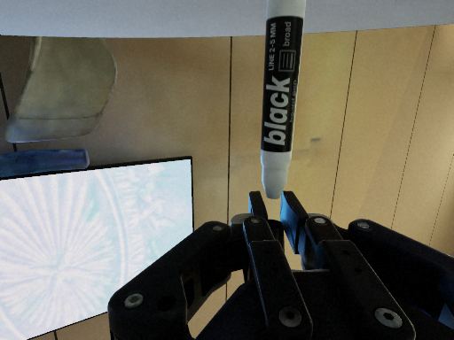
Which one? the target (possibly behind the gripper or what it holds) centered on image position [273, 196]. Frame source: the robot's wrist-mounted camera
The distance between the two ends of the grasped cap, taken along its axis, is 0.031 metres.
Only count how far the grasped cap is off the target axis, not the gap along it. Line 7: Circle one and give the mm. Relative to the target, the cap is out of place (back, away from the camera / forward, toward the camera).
Back, away from the camera, 2.5 mm
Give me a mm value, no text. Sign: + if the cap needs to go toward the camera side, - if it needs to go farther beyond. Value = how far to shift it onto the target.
2.5
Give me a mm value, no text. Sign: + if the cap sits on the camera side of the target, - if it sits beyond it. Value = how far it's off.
-2.5
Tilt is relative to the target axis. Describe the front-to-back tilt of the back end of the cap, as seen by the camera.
Leaning toward the camera
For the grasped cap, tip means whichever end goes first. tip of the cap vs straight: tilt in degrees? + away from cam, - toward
+5°
